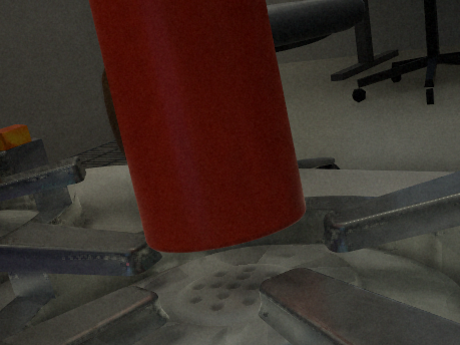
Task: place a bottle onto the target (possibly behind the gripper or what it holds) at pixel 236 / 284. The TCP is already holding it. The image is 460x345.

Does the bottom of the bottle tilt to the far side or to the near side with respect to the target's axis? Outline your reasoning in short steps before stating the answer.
Bottom at (226, 228)
30 mm back along its center line: (196, 91)
If it were straight, that would be at (199, 92)
The difference has a component of 2.3 px to the far side
At about 0.63 px/mm, that's 2.3 / 0.63 = 3.7 mm
Its back end leans asin(3.7 / 30) = 7° that way, so its bottom points to the near side
So: near side
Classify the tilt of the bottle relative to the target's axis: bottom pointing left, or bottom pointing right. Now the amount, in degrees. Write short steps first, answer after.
Bottom at (226, 228)
30 mm back along its center line: (196, 91)
If it were straight, that would be at (199, 92)
The difference has a component of 2.2 px left
At about 4.84 px/mm, that's 2.2 / 4.84 = 0.5 mm
Its back end leans asin(0.5 / 30) = 1° that way, so its bottom points right
So: 1° right
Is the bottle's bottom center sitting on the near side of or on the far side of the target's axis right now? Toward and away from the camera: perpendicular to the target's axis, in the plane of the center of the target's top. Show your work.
Bottom at (226, 228), target at (236, 284)
Gap along the axis ≈ 15.1 mm
Pushed straight on, it lands at (239, 289)
Its miss has a component of 5.6 px to the near side
Scale that way ≈ 1.83 px/mm
Offset = 5.6 / 1.83 = 3.1 mm
So: near side
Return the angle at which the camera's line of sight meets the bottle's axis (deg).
77
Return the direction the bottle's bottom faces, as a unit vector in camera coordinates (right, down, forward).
[0.21, 0.95, 0.23]
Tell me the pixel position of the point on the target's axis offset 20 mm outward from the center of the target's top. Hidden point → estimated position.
(219, 204)
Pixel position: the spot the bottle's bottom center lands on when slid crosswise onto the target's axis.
(223, 224)
